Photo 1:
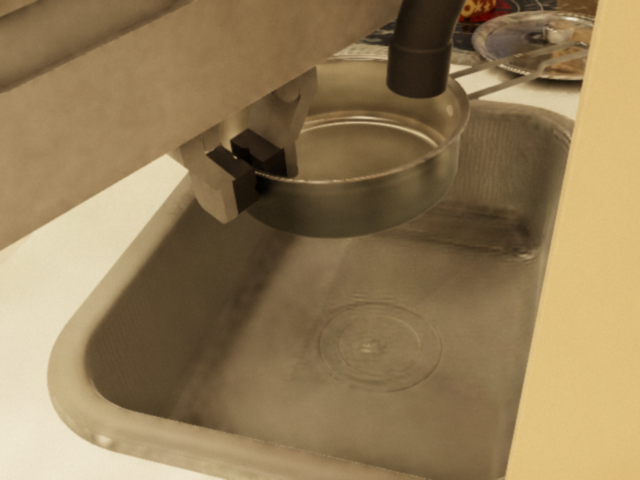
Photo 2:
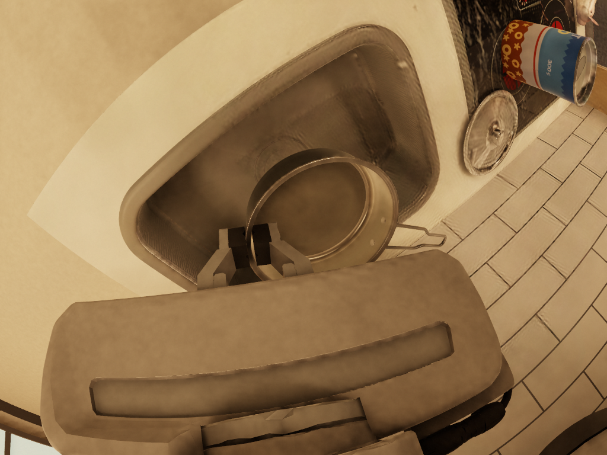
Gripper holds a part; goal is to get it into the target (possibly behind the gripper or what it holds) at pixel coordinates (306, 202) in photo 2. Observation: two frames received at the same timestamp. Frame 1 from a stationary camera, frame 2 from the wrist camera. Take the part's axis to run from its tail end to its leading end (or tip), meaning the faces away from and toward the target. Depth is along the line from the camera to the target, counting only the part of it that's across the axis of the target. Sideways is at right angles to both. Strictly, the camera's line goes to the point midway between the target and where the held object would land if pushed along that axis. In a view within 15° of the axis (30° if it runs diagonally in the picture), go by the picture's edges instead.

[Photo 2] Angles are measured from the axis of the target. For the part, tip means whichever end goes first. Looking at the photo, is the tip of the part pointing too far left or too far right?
It's pointing too far right.

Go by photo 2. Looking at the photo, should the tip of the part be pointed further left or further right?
It should be pointed further left.

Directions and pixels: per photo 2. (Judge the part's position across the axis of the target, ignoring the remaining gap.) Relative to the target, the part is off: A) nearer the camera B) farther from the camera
A

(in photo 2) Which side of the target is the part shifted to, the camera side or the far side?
The camera side, 10 mm.

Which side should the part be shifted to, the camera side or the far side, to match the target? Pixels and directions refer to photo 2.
The far side, 10 mm.

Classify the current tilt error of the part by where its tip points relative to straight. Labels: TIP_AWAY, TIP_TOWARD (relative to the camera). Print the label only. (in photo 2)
TIP_AWAY

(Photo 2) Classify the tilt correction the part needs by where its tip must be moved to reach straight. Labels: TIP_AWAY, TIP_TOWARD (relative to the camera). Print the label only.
TIP_TOWARD
